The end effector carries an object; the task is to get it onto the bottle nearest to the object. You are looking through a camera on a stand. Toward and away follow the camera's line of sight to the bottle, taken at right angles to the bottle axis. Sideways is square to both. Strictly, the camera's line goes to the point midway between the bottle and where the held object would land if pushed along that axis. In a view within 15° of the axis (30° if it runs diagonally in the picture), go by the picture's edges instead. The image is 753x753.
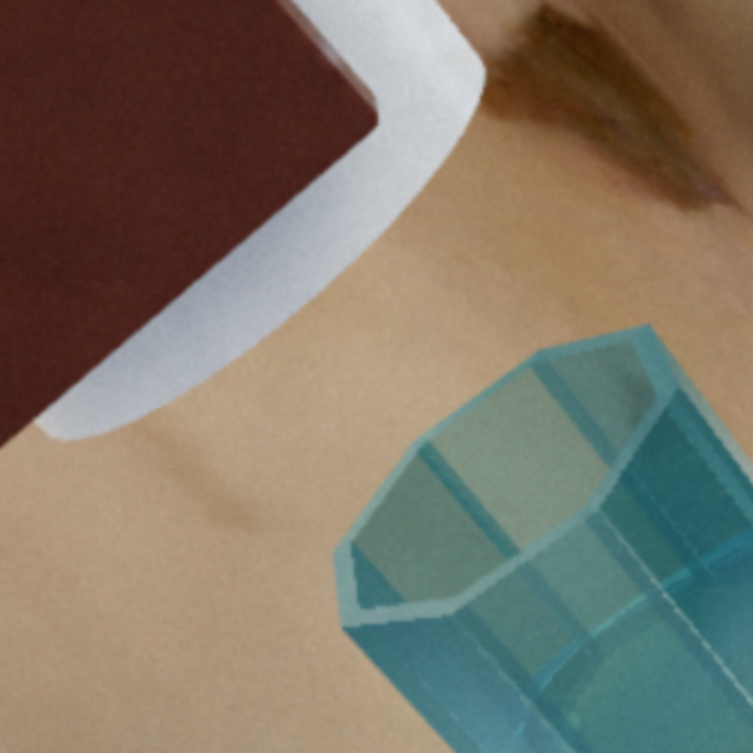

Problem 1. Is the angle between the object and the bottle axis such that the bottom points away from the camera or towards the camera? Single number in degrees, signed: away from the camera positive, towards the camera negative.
-1

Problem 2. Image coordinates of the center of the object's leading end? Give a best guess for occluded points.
(256, 240)

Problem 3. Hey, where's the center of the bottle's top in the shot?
(497, 473)

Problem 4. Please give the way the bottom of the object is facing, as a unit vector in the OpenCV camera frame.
[0.58, 0.66, 0.47]

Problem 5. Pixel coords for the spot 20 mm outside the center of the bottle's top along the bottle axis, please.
(280, 208)

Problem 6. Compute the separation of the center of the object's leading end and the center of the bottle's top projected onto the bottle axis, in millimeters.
19

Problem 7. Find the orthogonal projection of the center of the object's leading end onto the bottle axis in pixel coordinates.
(286, 216)

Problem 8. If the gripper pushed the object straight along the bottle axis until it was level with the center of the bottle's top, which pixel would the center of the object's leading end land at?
(468, 494)
